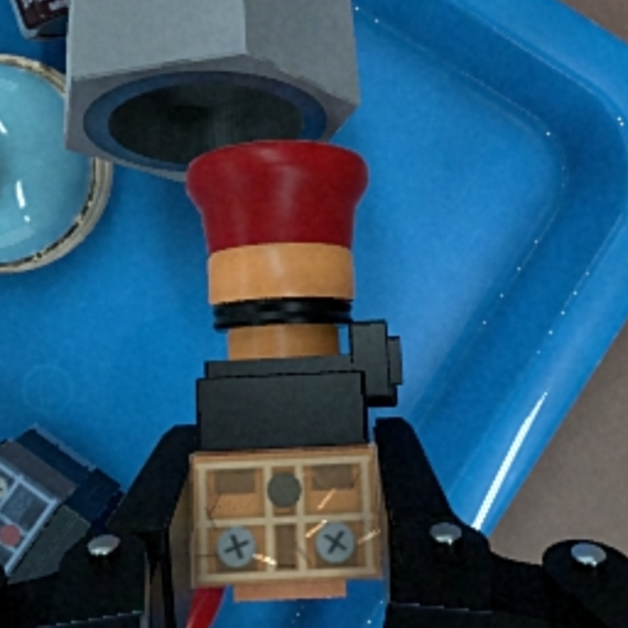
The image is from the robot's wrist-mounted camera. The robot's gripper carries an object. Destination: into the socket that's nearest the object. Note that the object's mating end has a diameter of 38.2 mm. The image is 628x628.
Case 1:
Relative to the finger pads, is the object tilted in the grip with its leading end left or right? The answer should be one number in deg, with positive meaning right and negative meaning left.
-1

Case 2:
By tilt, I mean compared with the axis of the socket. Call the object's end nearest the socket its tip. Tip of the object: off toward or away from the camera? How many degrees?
Toward, 6°

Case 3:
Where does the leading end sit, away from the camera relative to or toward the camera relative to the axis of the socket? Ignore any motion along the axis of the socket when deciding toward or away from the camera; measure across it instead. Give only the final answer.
toward

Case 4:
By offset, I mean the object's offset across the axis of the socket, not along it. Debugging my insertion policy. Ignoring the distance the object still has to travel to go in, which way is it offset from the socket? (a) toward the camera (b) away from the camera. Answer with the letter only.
a

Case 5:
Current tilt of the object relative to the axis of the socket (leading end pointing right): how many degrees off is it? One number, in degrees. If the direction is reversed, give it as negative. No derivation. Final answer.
+1
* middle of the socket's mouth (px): (207, 128)
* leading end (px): (277, 160)
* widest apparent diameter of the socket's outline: 197 px
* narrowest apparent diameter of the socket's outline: 82 px
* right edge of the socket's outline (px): (304, 125)
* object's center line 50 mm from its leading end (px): (286, 404)
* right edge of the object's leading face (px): (362, 158)
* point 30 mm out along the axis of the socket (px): (211, 259)
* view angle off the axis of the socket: 65°
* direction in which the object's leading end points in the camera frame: [-0.05, -0.98, 0.21]
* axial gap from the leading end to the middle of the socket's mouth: 11 mm
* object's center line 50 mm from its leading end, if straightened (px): (291, 403)
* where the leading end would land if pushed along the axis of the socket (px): (274, 113)
